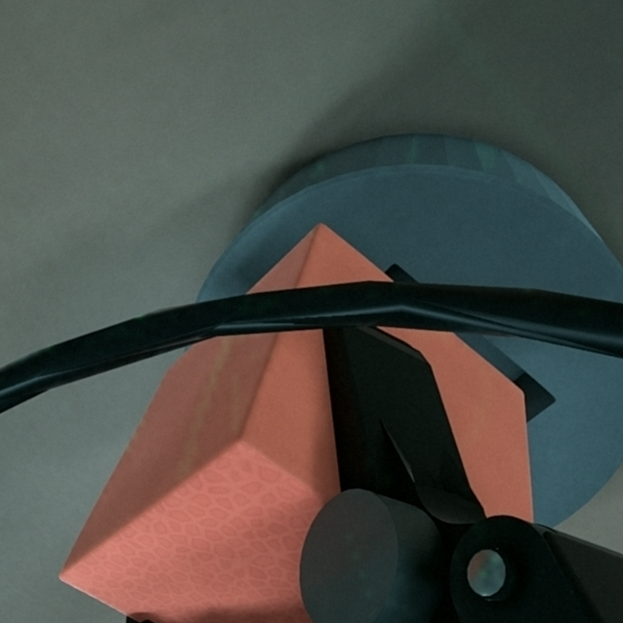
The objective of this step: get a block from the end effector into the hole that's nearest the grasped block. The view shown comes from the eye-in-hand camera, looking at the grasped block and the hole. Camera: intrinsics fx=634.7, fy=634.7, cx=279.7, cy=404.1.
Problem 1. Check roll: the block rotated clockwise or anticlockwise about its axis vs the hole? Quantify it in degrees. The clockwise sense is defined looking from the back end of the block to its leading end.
3.4° clockwise
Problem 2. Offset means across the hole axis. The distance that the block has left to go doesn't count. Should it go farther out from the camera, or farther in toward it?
Farther out from the camera, 22.7 mm.
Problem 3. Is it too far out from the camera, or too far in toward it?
Too far in toward the camera, 22.7 mm.
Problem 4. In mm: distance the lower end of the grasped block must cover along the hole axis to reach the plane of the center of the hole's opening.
32.3 mm
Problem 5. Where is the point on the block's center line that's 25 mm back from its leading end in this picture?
(315, 459)
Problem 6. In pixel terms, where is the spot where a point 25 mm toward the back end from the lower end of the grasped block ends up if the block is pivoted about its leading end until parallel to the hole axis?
(319, 441)
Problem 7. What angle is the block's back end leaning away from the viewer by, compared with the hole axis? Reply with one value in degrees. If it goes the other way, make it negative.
12.3
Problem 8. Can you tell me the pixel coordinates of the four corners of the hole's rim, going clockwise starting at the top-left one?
(396, 258), (558, 399), (403, 514), (257, 403)
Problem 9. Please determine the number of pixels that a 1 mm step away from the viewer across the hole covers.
2.9
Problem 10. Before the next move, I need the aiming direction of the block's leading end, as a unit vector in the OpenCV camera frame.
[0.21, -0.69, 0.69]
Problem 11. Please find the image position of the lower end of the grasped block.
(333, 380)
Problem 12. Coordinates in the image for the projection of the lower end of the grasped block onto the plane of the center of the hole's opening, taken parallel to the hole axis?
(347, 324)
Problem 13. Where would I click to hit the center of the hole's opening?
(400, 401)
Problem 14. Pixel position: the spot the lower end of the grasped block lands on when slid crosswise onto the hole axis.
(396, 467)
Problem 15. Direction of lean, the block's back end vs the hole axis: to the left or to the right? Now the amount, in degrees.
1.2° left
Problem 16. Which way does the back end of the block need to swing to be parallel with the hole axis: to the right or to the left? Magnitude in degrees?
1.2° right
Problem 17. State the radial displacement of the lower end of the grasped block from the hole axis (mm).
28.9
